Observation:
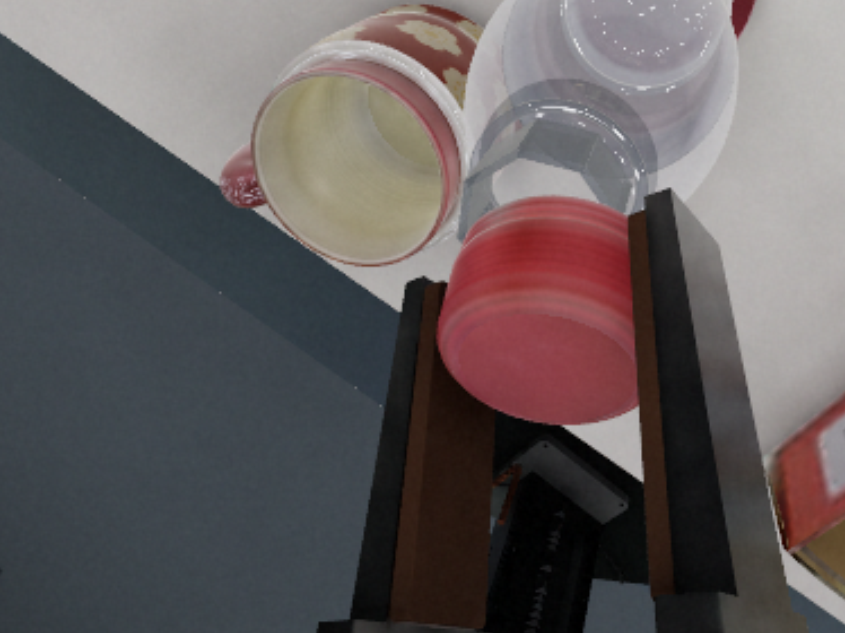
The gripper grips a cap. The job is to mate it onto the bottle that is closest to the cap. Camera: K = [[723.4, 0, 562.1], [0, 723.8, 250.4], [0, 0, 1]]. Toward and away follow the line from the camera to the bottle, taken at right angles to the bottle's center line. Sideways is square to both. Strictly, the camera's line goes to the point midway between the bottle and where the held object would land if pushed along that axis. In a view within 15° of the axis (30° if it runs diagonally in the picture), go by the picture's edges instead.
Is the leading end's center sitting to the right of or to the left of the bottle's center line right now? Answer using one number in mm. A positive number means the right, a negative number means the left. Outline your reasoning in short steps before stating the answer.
Leading end at (564, 273), bottle at (537, 230)
Gap along the axis ≈ 5.6 mm
Pushed straight on, it lands at (570, 255)
Its miss has a component of 40.9 px to the right
Scale that way ≈ 6.36 px/mm
Offset = 40.9 / 6.36 = 6.4 mm
Answer: 6.4
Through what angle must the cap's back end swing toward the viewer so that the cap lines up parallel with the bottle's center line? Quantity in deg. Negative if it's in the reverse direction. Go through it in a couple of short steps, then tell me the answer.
Leading end at (564, 273)
10 mm back along its center line: (555, 324)
If it were straight, that would be at (550, 308)
The difference has a component of 14.3 px away from the viewer
At about 5.81 px/mm, that's 14.3 / 5.81 = 2.5 mm
Its back end leans asin(2.5 / 10) = 14° that way, so its leading end points toward the viewer
Answer: 14
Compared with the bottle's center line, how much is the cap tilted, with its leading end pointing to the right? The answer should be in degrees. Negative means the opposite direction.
-9
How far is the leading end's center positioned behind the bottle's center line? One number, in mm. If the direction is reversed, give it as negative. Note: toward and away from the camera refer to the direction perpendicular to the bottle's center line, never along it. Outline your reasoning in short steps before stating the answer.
Leading end at (564, 273), bottle at (537, 230)
Gap along the axis ≈ 5.6 mm
Pushed straight on, it lands at (570, 255)
Its miss has a component of 9.8 px away from the viewer
Scale that way ≈ 5.5 px/mm
Offset = 9.8 / 5.5 = 1.8 mm
Answer: 1.8
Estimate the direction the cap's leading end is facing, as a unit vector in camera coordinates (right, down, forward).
[0.13, -0.71, 0.70]
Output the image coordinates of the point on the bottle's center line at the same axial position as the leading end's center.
(529, 246)
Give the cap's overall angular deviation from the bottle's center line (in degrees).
17 degrees
